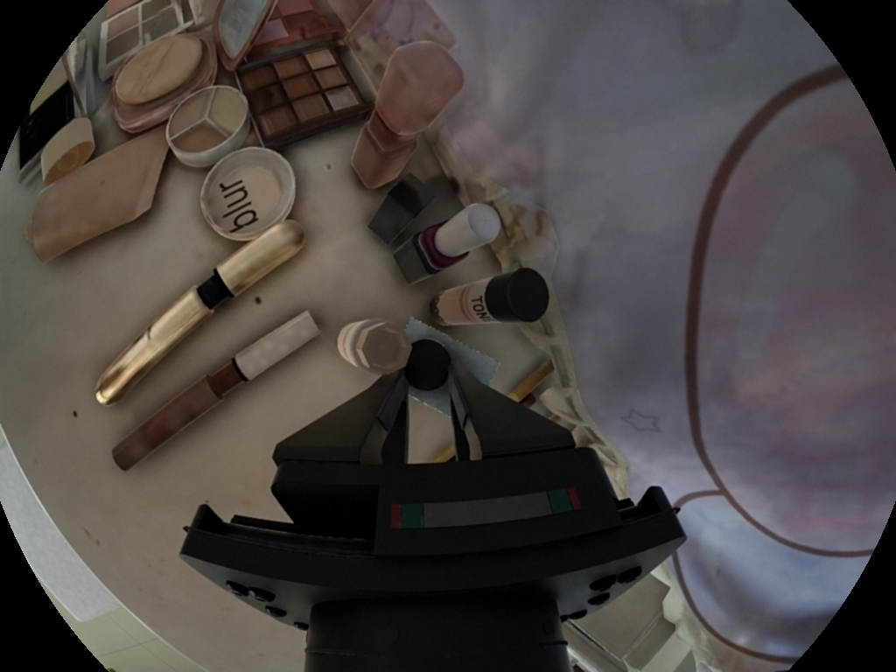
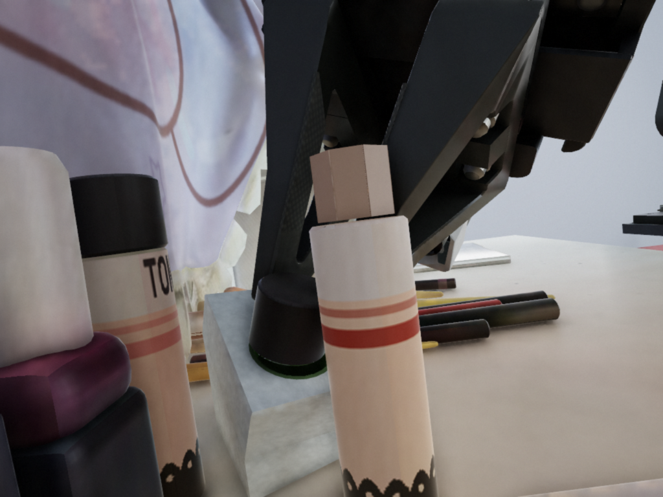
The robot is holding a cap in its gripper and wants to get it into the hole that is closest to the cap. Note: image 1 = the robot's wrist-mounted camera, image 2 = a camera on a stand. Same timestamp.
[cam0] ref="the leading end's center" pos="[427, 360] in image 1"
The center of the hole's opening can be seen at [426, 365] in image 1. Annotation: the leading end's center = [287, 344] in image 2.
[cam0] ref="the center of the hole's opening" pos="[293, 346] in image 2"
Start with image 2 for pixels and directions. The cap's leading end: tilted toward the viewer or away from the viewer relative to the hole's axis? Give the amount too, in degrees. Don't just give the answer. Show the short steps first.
If it were straight, the cap would be seen about 51° from end-on
It's seen about 59° from end-on
Its rear end leans 59 - 51 = 8° away from the viewer, so its leading end points toward the viewer
=> 8° toward
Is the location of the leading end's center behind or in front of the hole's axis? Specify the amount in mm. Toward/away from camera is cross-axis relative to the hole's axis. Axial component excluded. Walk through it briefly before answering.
Leading end at [287, 344], hole at [293, 346]
Gap along the axis ≈ 1.8 mm
Pushed straight in, it lands at [286, 349]
Its miss has a component of 4.0 px toward the viewer
Scale that way ≈ 2.57 px/mm
Offset = 4.0 / 2.57 = 1.6 mm
=> 1.6 mm in front
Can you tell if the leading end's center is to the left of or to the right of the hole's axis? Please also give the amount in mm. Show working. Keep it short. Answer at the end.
Leading end at [287, 344], hole at [293, 346]
Gap along the axis ≈ 1.8 mm
Pushed straight in, it lands at [286, 349]
Its miss has a component of 6.1 px to the left
Scale that way ≈ 3.86 px/mm
Offset = 6.1 / 3.86 = 1.6 mm
=> 1.6 mm left
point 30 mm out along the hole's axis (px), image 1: [418, 363]
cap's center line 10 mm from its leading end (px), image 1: [426, 362]
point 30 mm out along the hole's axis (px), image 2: [312, 244]
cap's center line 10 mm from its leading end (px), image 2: [294, 309]
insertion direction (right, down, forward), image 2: [-0.19, 0.89, 0.41]
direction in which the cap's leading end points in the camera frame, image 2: [-0.21, 0.94, 0.27]
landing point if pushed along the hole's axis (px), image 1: [427, 360]
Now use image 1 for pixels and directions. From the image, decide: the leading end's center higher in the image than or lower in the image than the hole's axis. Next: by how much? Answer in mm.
2.2 mm higher
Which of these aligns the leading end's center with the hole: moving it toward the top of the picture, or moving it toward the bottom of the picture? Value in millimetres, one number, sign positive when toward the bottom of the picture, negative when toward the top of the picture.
2.2
